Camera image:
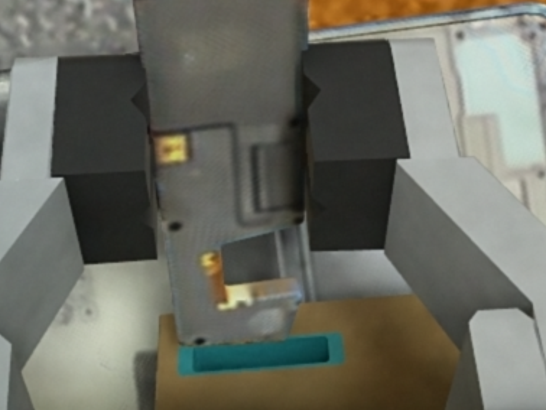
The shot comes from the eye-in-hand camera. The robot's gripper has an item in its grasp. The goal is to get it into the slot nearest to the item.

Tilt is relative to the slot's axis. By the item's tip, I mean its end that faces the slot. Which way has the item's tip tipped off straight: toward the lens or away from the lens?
Away from the lens, by 6°.
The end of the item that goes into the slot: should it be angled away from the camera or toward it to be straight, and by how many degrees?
Toward the camera, 6°
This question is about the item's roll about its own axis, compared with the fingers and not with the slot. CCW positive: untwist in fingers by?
-5°
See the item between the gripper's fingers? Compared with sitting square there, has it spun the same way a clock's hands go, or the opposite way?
It has spun the opposite way to a clock's hands, by 5°.
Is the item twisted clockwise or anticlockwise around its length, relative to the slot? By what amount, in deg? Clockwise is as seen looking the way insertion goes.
Anticlockwise, 7 deg
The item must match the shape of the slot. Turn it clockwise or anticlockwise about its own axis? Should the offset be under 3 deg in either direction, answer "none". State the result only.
Clockwise
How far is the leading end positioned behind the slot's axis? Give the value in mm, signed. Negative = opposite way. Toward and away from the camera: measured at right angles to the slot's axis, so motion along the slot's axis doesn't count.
0.4
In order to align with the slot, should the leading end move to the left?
No
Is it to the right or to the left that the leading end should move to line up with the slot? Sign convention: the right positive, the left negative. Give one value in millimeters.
3.0
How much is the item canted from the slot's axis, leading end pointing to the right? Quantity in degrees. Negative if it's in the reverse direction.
-5
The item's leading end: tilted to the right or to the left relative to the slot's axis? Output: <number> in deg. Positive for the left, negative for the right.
5
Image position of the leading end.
(235, 339)
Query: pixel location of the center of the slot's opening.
(260, 354)
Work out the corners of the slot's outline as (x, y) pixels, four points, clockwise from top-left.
(193, 346), (327, 335), (329, 362), (192, 372)
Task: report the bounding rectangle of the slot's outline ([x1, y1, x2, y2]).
[192, 335, 329, 372]
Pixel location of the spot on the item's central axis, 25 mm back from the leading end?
(232, 219)
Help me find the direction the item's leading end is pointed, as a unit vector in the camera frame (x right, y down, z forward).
[0.04, 0.77, 0.63]
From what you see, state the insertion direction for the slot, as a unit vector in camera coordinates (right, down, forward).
[0.14, 0.82, 0.56]
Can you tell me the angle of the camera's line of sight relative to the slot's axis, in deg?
39 deg
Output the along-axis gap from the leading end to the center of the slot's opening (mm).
3.4 mm
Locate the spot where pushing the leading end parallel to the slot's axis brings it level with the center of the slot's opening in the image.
(238, 355)
